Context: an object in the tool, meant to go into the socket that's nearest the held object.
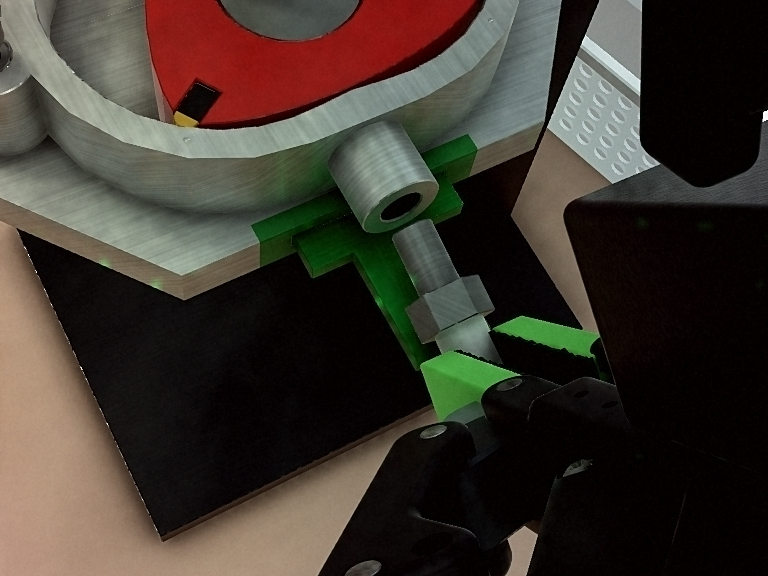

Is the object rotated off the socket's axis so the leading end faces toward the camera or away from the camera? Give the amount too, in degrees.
8.8° toward
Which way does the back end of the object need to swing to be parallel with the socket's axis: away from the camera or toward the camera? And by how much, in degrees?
8.8° toward
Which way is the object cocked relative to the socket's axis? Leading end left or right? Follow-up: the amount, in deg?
4.8° right
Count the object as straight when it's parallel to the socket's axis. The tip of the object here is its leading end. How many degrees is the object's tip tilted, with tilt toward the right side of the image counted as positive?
4.8°
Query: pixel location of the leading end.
[410, 228]
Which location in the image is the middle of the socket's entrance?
[401, 207]
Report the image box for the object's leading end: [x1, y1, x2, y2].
[391, 217, 430, 238]
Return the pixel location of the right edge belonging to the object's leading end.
[430, 218]
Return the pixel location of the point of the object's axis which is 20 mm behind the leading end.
[449, 307]
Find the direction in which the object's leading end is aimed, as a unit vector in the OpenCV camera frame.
[-0.42, -0.89, 0.15]
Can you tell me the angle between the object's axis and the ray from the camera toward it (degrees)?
79.0
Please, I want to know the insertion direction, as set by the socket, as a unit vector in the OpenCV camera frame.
[-0.47, -0.83, 0.31]
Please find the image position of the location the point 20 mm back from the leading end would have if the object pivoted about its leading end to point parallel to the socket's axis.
[454, 301]
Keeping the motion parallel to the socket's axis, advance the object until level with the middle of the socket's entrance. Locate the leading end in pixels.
[399, 208]
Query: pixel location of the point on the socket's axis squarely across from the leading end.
[412, 226]
